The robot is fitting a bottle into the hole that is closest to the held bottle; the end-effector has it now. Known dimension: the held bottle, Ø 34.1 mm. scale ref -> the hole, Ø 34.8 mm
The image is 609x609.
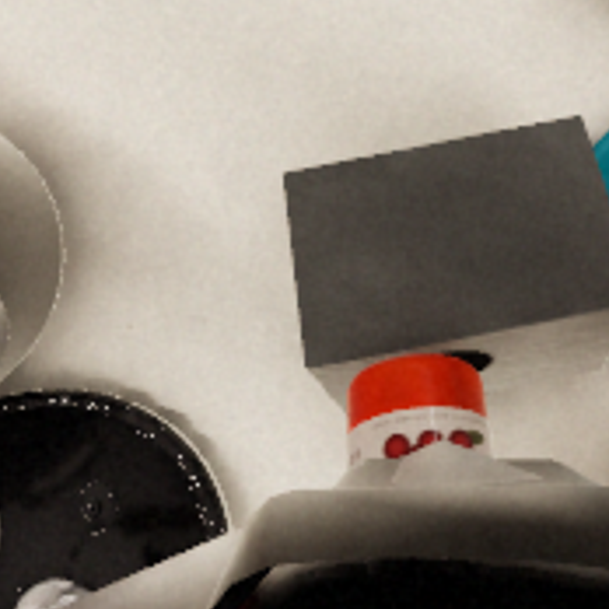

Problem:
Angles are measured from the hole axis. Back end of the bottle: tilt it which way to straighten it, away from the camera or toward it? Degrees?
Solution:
Away from the camera, 10°

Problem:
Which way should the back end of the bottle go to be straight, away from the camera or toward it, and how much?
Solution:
Away from the camera, 10 degrees.

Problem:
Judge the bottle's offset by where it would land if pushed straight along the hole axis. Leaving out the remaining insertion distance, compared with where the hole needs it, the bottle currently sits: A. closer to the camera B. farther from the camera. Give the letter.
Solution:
A

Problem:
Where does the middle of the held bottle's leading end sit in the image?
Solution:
[413, 378]

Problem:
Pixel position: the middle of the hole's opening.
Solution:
[430, 371]

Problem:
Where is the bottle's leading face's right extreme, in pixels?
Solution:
[477, 370]

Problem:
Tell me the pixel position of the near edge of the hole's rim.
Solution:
[428, 354]

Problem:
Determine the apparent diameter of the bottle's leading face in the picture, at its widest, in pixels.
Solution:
128 px

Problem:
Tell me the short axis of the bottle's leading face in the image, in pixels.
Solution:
52 px

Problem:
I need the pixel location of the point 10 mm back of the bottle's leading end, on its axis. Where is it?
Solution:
[417, 416]

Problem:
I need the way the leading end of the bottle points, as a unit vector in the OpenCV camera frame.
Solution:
[-0.10, -0.82, 0.57]

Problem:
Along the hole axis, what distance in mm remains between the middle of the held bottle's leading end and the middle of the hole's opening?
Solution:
5.7 mm

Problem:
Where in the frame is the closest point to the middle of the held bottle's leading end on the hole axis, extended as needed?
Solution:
[434, 392]

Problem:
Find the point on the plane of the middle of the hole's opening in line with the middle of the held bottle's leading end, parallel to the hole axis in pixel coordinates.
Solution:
[409, 356]
